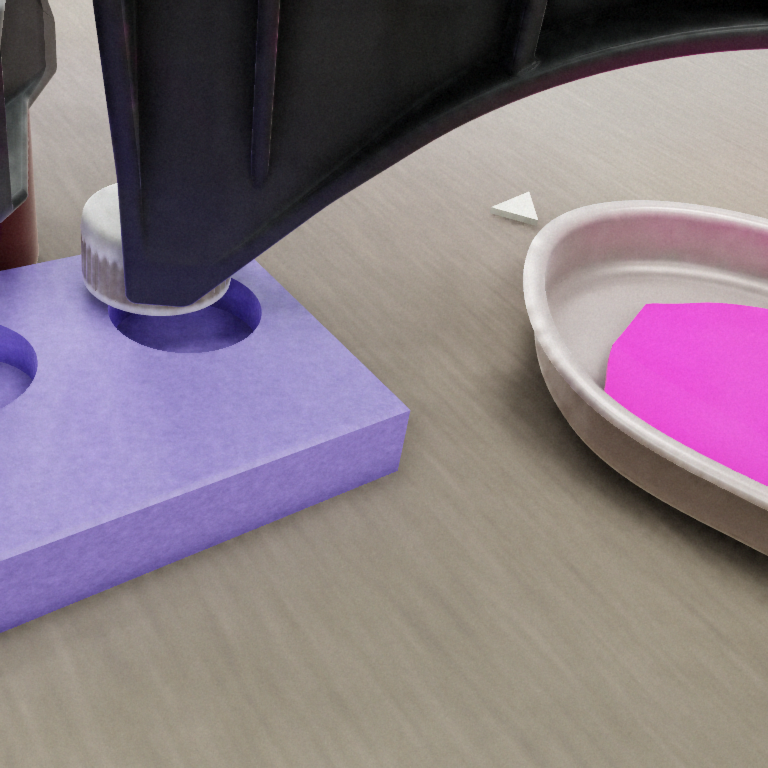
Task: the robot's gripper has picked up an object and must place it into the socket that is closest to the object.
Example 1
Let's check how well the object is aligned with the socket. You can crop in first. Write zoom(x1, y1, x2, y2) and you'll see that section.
zoom(0, 120, 400, 520)
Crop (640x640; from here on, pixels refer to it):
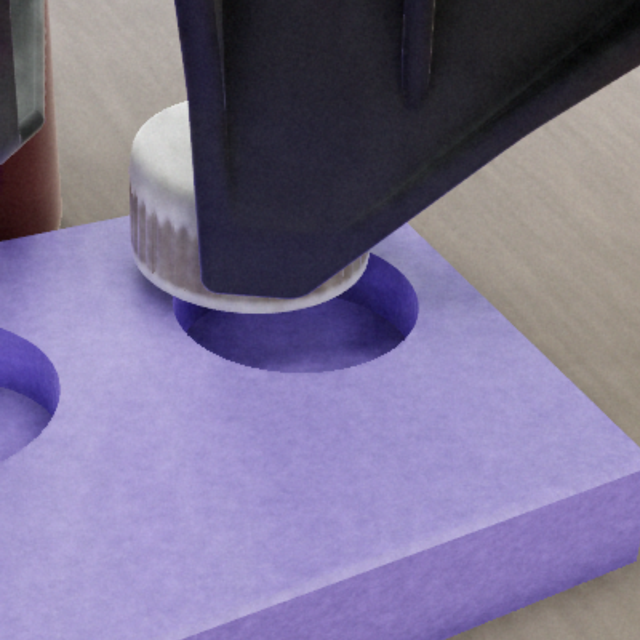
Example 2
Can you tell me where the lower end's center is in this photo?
(252, 248)
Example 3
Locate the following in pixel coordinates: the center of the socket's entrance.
(297, 300)
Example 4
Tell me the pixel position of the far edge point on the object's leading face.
(253, 188)
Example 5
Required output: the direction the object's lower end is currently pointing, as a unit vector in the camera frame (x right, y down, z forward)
[-0.16, 0.77, 0.61]
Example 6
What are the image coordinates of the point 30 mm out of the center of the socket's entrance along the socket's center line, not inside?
(301, 86)
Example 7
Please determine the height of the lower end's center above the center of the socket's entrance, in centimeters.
0.23 cm
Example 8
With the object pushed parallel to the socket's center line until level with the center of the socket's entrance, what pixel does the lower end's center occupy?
(252, 262)
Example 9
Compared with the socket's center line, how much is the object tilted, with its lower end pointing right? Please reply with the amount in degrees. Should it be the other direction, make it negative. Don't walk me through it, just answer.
-1
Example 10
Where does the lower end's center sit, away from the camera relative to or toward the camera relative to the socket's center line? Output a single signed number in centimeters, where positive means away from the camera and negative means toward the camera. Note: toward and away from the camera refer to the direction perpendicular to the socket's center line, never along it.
0.86
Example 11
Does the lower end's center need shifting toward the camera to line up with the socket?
yes
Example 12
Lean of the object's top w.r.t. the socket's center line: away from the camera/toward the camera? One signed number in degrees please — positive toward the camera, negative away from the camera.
1
